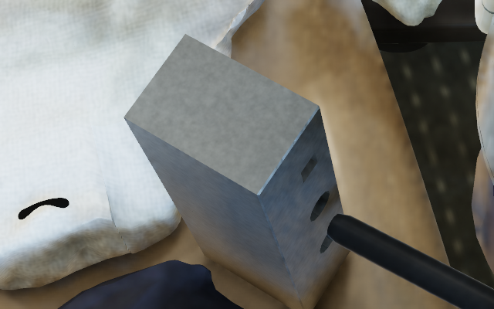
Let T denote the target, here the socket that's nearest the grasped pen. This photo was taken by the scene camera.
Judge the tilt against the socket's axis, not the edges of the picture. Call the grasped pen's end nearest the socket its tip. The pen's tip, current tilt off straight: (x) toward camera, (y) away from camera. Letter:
y
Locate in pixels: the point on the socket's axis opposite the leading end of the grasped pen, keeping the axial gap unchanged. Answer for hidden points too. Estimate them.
[340, 218]
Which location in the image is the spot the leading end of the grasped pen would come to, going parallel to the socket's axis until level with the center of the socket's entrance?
[313, 212]
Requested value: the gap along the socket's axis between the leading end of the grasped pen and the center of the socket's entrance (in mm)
8.9
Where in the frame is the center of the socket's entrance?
[319, 206]
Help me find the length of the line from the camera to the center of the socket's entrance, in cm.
42.5 cm
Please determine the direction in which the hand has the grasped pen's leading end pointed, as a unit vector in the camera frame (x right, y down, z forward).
[-0.80, -0.40, 0.45]
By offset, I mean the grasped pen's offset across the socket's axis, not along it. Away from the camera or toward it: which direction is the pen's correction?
Away from the camera.
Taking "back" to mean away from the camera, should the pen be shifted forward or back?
back
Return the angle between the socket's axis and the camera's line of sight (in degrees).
74
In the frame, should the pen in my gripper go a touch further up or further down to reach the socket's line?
up
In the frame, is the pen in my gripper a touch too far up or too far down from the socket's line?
down
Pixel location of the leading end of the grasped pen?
[334, 224]
